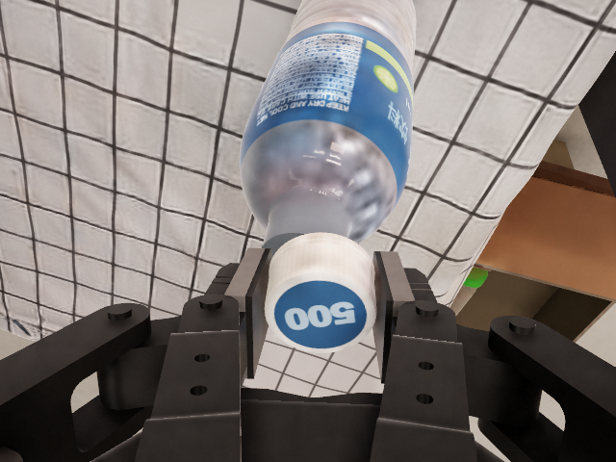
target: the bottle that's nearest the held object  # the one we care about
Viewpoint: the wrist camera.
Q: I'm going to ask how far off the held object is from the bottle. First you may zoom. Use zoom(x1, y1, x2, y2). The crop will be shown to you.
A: zoom(250, 150, 480, 380)
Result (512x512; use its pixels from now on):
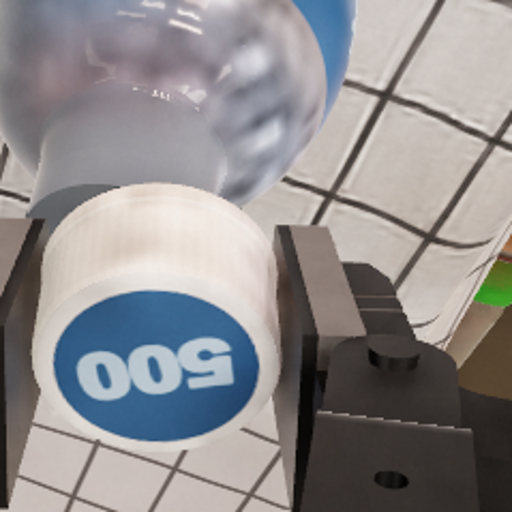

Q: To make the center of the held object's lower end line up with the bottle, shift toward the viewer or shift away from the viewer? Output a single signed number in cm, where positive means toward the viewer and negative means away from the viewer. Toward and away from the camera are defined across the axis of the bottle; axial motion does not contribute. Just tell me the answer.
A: -0.32

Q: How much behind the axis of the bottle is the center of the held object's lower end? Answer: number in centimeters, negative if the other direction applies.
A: -0.32

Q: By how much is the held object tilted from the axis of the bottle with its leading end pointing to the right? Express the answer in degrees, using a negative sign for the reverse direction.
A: -5

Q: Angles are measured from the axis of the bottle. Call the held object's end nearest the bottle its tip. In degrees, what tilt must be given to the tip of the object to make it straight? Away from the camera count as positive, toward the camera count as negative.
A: -10°

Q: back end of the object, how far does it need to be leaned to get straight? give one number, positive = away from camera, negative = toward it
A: +10°
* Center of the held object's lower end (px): [159, 279]
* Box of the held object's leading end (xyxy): [41, 182, 277, 366]
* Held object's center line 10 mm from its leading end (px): [157, 330]
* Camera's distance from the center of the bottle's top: 16.4 cm
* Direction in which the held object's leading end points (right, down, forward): [0.04, -0.56, 0.82]
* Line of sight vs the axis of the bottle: 48°
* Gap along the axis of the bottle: 0.61 cm
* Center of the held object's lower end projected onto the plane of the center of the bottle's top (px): [165, 246]
